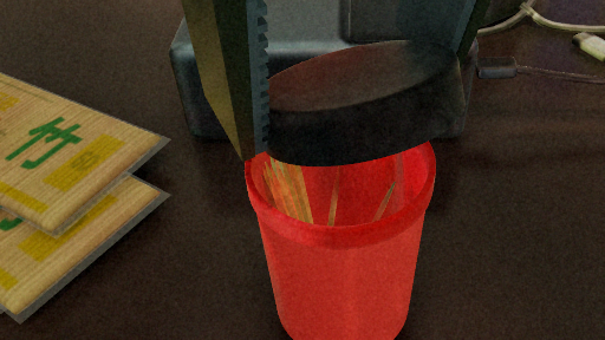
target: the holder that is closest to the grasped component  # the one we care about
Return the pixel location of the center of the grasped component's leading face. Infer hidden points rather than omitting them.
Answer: [360, 118]
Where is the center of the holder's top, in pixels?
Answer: [338, 157]
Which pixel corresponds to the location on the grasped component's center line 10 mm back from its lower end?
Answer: [352, 81]
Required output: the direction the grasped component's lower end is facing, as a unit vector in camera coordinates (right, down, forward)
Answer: [0.24, 0.88, 0.42]
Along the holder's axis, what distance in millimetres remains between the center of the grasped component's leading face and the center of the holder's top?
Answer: 10 mm
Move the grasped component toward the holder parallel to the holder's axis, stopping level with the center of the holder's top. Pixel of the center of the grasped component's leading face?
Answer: [359, 146]
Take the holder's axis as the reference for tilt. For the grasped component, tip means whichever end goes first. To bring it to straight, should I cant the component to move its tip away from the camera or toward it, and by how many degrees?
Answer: Tip away from the camera, 17°
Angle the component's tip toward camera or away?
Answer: away
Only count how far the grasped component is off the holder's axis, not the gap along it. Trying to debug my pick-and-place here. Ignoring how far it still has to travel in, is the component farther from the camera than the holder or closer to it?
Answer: Farther
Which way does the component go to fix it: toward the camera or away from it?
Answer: Toward the camera, 4 mm.
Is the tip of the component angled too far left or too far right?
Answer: Too far right
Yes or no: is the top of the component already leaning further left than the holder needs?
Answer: yes
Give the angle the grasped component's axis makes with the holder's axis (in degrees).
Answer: 21
